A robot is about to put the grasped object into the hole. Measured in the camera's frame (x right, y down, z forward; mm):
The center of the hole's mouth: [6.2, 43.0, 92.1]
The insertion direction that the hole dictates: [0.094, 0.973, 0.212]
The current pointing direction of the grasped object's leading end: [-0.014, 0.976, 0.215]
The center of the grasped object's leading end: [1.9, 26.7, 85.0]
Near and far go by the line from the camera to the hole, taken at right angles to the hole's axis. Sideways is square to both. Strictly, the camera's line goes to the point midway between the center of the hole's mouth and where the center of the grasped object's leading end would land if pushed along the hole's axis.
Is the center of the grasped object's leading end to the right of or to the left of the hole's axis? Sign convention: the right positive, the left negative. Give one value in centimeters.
-0.27
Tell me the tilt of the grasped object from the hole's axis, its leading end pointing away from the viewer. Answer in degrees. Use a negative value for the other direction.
0
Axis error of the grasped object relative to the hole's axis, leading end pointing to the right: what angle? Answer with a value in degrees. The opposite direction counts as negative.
-6
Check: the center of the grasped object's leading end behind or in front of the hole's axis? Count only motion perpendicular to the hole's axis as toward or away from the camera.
In front
